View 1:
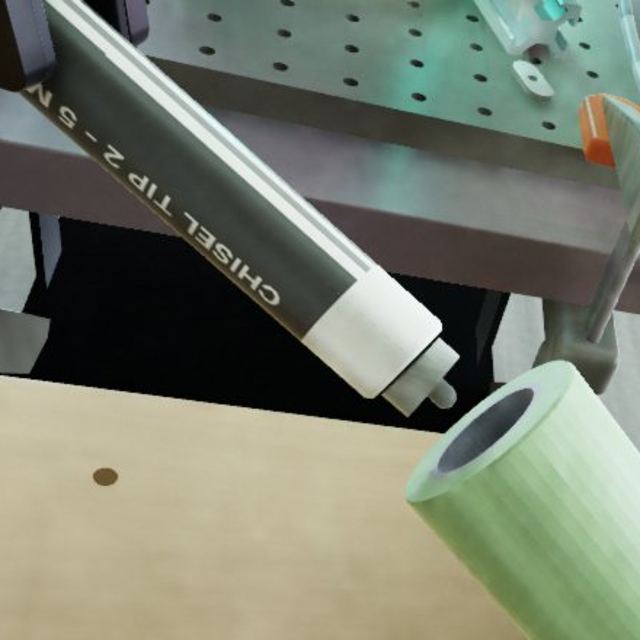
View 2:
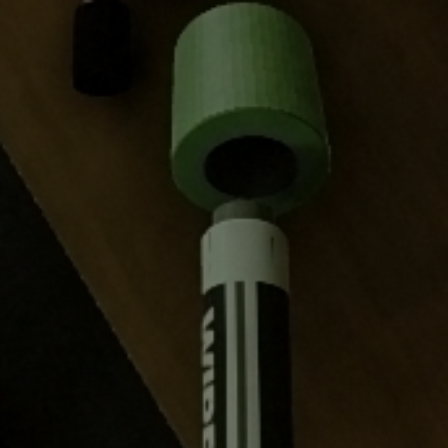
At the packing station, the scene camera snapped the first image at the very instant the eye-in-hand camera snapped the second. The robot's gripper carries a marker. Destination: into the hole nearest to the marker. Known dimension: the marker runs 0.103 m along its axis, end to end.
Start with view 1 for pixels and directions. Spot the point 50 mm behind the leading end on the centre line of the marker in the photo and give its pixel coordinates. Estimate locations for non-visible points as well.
[211, 185]

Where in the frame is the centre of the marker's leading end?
[453, 404]

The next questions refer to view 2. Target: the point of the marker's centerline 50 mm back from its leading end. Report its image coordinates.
[247, 423]

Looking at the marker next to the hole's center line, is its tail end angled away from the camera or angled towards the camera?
away

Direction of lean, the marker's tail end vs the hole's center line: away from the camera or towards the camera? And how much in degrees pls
away, 13°

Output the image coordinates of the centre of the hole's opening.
[251, 168]

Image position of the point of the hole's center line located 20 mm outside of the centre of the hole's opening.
[255, 237]

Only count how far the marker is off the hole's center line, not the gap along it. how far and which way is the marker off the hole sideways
2.0 mm left

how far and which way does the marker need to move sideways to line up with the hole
2.0 mm right

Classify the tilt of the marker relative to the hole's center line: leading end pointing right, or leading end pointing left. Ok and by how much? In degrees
right, 2°

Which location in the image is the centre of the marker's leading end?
[243, 198]

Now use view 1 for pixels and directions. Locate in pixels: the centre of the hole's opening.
[485, 429]

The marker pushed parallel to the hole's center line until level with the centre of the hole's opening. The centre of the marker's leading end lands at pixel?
[474, 430]

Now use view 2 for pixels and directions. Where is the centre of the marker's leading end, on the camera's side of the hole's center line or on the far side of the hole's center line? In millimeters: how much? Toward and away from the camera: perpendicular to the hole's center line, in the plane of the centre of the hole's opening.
far side, 3.6 mm

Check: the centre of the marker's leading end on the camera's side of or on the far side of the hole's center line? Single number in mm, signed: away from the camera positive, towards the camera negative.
3.6

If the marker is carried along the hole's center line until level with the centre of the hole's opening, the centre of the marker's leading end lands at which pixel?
[242, 180]

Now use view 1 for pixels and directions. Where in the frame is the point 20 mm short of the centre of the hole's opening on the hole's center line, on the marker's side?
[405, 331]
